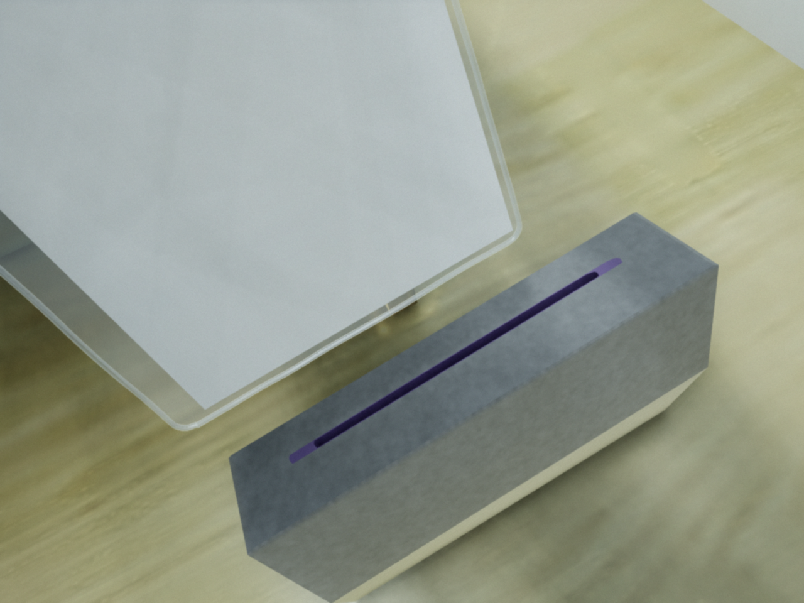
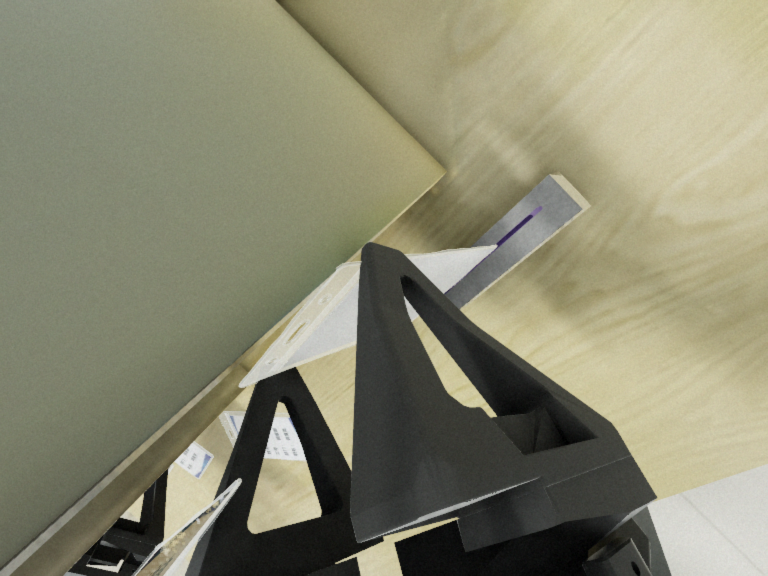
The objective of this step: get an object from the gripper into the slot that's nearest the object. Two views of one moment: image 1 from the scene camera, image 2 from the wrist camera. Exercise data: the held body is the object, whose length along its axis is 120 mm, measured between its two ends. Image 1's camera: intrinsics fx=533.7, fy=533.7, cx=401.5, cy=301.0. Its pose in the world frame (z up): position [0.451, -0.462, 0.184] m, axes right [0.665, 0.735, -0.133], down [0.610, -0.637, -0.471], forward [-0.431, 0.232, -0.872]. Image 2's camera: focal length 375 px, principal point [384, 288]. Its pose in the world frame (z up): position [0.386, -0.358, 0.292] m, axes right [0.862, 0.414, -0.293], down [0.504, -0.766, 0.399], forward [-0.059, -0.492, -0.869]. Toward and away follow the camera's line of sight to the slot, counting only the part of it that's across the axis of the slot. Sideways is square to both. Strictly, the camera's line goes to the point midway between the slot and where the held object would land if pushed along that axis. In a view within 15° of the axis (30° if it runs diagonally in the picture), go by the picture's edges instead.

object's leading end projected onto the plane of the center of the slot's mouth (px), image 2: [467, 278]
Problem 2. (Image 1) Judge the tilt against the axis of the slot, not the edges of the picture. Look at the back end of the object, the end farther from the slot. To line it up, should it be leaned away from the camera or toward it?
Toward it
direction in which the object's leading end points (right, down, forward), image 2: [0.60, -0.14, 0.78]
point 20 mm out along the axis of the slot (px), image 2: [469, 264]
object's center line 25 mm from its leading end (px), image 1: [295, 232]
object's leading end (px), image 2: [450, 287]
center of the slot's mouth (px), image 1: [458, 357]
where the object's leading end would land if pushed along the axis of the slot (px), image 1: [404, 402]
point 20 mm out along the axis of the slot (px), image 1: [432, 301]
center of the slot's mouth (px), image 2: [482, 259]
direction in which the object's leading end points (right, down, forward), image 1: [0.37, 0.70, 0.62]
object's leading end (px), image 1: [359, 333]
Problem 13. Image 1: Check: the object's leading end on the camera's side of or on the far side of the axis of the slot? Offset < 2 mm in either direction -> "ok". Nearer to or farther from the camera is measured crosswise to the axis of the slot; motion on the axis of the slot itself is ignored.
camera's side
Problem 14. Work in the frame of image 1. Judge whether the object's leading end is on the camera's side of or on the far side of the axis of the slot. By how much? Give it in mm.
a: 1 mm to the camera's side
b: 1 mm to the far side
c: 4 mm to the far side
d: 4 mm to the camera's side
d
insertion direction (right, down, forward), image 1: [0.34, 0.64, 0.69]
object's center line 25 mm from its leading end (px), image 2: [428, 294]
